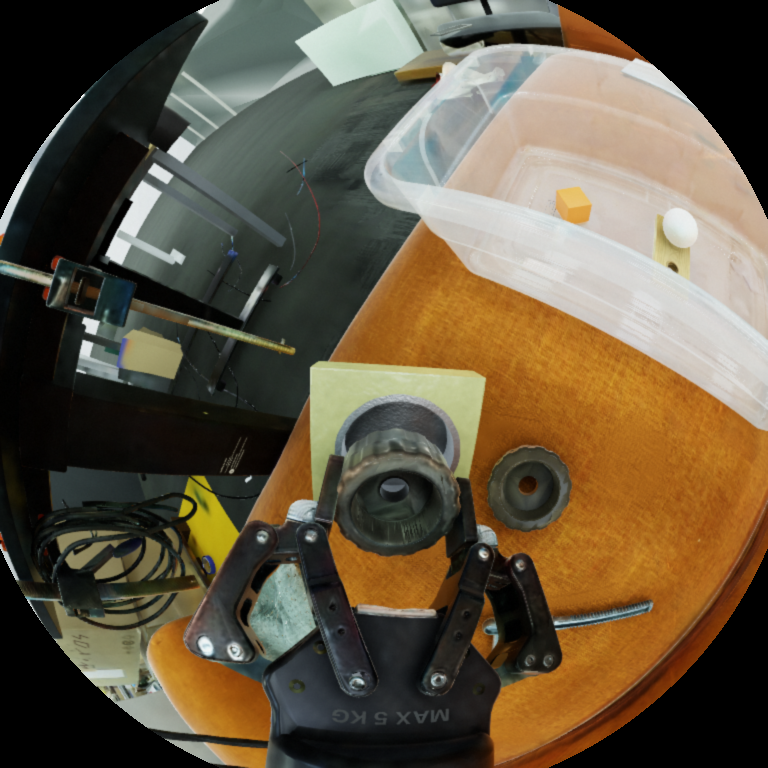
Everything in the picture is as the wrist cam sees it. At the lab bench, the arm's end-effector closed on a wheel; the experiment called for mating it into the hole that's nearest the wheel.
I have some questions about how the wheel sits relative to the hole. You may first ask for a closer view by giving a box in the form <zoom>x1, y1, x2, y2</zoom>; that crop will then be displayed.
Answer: <zoom>300, 320, 510, 530</zoom>
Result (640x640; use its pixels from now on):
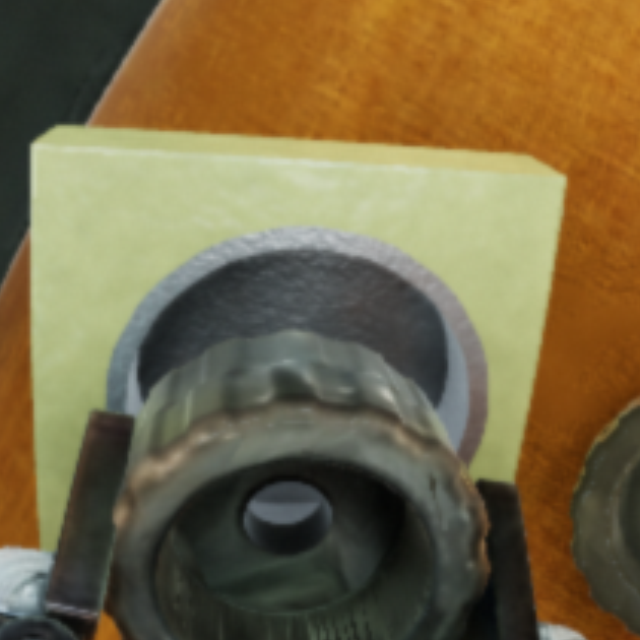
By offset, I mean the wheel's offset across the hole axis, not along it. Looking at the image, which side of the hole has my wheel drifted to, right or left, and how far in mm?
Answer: Left, 4.2 mm
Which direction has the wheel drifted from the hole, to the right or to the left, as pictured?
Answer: It has drifted to the left.
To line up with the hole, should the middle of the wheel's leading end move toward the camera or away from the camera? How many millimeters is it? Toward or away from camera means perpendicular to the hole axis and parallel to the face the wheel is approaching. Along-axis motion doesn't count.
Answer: 8.7 mm toward
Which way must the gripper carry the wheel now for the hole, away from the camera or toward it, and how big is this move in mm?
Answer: Toward the camera, 8.7 mm.
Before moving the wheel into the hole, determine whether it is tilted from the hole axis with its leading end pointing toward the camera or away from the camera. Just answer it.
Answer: away
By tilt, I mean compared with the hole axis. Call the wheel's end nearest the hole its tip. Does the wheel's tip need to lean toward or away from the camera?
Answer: It needs to lean toward the camera.
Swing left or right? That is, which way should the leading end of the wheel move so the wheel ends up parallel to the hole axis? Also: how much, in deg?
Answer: 1° right
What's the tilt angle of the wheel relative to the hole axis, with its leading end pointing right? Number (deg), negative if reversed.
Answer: -1
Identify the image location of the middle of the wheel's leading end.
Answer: x=283, y=488
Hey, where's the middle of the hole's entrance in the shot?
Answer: x=299, y=414
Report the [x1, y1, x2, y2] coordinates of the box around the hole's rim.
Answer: [126, 248, 468, 552]
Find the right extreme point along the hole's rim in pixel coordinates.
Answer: x=469, y=393
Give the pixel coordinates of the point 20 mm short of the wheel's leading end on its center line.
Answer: x=291, y=547
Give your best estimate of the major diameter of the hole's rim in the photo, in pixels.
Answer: 343
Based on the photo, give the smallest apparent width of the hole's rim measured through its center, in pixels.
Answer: 302
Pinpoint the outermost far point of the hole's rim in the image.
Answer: x=312, y=552
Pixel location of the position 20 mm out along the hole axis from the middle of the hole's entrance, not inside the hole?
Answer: x=306, y=468
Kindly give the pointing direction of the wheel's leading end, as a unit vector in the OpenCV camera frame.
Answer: [-0.03, -0.16, 0.99]
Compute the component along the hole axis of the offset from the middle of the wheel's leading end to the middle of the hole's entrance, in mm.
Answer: 11.6
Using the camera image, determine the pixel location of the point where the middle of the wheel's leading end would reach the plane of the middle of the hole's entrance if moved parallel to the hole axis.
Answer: x=281, y=456
